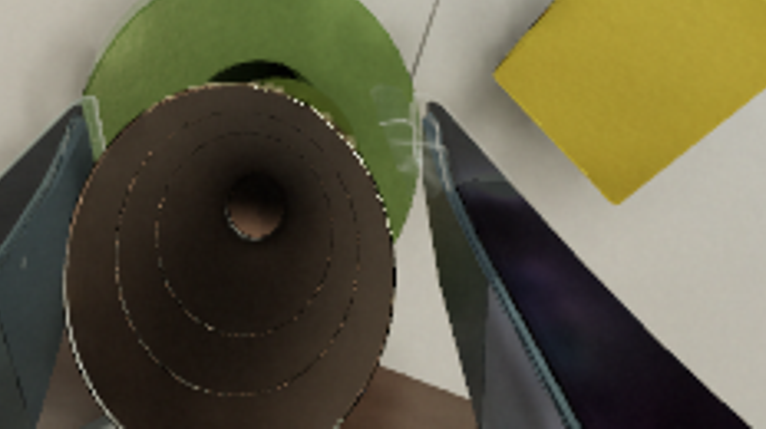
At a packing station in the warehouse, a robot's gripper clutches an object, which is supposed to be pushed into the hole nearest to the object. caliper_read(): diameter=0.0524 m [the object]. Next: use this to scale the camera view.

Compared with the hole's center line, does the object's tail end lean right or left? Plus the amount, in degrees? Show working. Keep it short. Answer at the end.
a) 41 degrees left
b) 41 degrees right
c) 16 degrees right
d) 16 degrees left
Leading end at (276,168)
50 mm back along its center line: (265,189)
If it were straight, that would be at (326,233)
The difference has a component of 57.2 px left
At about 4.14 px/mm, that's 57.2 / 4.14 = 13.8 mm
Its tail end leans asin(13.8 / 50) = 16° that way, so its leading end points right
So: d
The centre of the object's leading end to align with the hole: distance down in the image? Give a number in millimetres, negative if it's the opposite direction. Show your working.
Leading end at (276,168), hole at (256,144)
Gap along the axis ≈ 18.6 mm
Pushed straight in, it lands at (263,152)
Its miss has a component of 7.7 px down in the image
Scale that way ≈ 3.22 px/mm
Offset = 7.7 / 3.22 = 2.4 mm
So: -2.4
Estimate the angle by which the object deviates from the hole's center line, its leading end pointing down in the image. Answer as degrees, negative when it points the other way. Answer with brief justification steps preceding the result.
Leading end at (276,168)
50 mm back along its center line: (265,189)
If it were straight, that would be at (326,233)
The difference has a component of 44.2 px up in the image
At about 4.65 px/mm, that's 44.2 / 4.65 = 9.5 mm
Its tail end leans asin(9.5 / 50) = 11° that way, so its leading end points down in the image
So: 11
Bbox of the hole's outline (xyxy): [175, 60, 333, 233]
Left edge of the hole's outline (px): (175,150)
